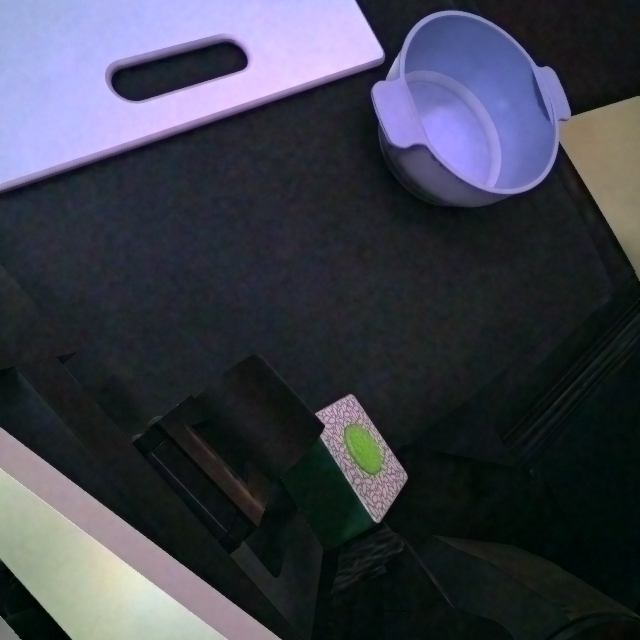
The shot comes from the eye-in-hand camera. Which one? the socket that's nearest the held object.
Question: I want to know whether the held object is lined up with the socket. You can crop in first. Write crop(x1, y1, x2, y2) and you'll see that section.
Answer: crop(110, 300, 450, 640)
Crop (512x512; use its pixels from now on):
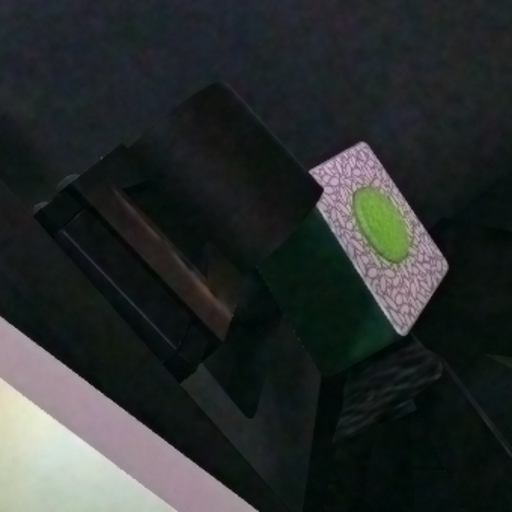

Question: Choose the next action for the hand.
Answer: Swing the held object's rear end 11 deg further from the camera, pivoting on its leading end. Twist it 18 deg anticlockwise, as seen from its rear end. Move the held object 5.6 mm toward the top of the picture. Then guide it straight in.

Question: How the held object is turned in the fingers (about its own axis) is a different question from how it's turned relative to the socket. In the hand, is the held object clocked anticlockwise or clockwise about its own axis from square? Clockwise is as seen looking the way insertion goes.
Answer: clockwise

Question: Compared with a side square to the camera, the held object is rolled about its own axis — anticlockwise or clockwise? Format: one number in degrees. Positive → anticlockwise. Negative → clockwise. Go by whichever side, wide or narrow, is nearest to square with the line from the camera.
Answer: +5
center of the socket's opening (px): (221, 295)
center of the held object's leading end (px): (314, 268)
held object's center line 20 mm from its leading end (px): (377, 228)
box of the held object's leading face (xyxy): [228, 180, 386, 386]
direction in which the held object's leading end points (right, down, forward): [-0.71, 0.60, 0.37]
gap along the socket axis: 25.0 mm
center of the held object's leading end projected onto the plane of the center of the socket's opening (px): (232, 316)
